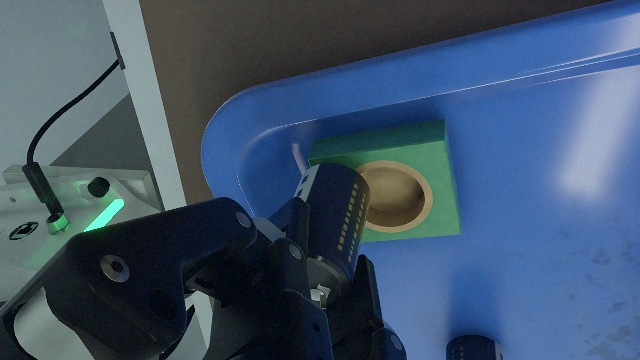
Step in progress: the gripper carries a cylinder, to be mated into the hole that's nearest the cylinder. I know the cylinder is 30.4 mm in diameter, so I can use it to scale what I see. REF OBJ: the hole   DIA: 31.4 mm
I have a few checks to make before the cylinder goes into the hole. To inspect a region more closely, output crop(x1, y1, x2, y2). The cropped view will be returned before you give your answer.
crop(180, 40, 480, 340)
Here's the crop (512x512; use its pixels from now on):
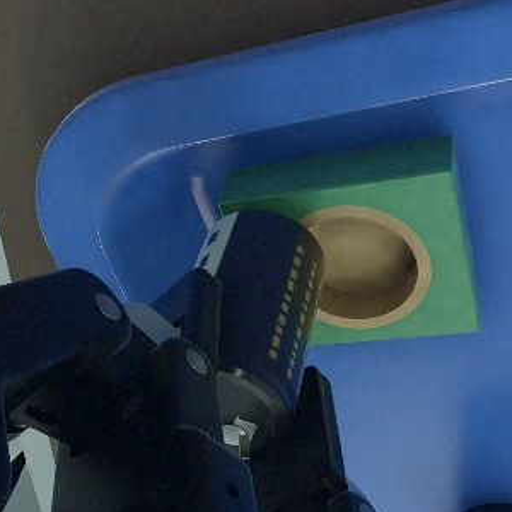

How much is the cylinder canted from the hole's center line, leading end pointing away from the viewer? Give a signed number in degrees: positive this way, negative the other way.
-1

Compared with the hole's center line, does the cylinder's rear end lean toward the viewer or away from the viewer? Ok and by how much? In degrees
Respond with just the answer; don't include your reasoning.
Away, 1°

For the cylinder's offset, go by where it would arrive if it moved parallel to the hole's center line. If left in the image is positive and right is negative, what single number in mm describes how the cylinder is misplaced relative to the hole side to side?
+21.6 mm

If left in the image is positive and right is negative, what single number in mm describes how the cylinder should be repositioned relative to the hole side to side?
-21.6 mm

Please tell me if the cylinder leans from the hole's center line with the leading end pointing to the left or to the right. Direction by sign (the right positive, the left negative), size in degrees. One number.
1

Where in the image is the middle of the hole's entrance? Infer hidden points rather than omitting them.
(352, 270)

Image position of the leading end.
(264, 258)

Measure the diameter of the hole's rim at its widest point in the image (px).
129 px

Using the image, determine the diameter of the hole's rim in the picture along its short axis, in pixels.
101 px

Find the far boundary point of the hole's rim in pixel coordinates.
(340, 317)

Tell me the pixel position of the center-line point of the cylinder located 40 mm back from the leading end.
(227, 376)

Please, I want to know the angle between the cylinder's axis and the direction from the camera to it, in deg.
40°

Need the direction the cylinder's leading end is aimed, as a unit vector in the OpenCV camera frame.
[0.21, -0.59, 0.78]

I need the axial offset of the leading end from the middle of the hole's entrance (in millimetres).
3.1 mm

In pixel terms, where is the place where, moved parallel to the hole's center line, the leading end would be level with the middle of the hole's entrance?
(266, 251)

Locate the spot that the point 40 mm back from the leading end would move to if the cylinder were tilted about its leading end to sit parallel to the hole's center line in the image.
(230, 373)

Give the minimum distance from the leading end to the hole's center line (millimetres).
21.6 mm
